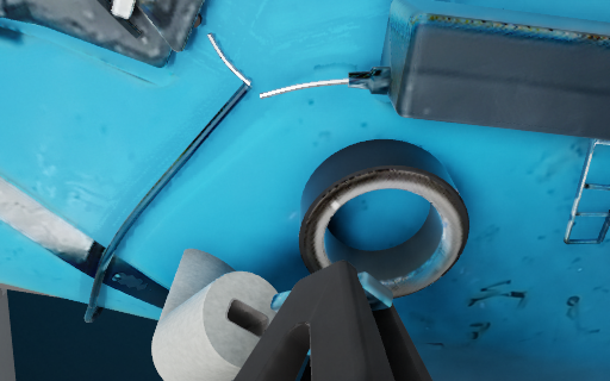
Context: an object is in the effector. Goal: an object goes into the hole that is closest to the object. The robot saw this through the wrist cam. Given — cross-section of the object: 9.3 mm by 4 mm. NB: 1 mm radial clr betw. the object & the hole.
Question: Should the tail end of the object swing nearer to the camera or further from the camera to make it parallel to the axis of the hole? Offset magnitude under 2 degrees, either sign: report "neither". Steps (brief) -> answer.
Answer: Leading end at [284, 310]
20 mm back along its center line: [345, 297]
If it were straight, that would be at [338, 282]
The difference has a component of 1.2 px further from the camera
At about 3.42 px/mm, that's 1.2 / 3.42 = 0.4 mm
Its tail end leans asin(0.4 / 20) = 1° that way, so its leading end points nearer to the camera
Final answer: neither
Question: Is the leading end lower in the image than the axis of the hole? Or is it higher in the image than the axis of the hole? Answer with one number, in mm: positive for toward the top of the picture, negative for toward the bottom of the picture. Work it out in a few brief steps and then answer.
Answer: Leading end at [284, 310], hole at [247, 318]
Gap along the axis ≈ 15.5 mm
Pushed straight in, it lands at [250, 327]
Its miss has a component of 9.8 px toward the bottom of the picture
Scale that way ≈ 3.96 px/mm
Offset = 9.8 / 3.96 = 2.5 mm
Final answer: -2.5
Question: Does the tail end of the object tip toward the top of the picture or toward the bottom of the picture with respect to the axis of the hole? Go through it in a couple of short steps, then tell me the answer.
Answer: Leading end at [284, 310]
20 mm back along its center line: [345, 297]
If it were straight, that would be at [338, 282]
The difference has a component of 16.6 px toward the bottom of the picture
At about 4.93 px/mm, that's 16.6 / 4.93 = 3.4 mm
Its tail end leans asin(3.4 / 20) = 10° that way, so its leading end points toward the top of the picture
Final answer: Down
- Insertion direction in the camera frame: [-0.58, 0.45, 0.68]
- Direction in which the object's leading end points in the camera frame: [-0.66, 0.30, 0.68]
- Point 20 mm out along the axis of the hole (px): [291, 294]
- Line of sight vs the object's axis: 40 degrees
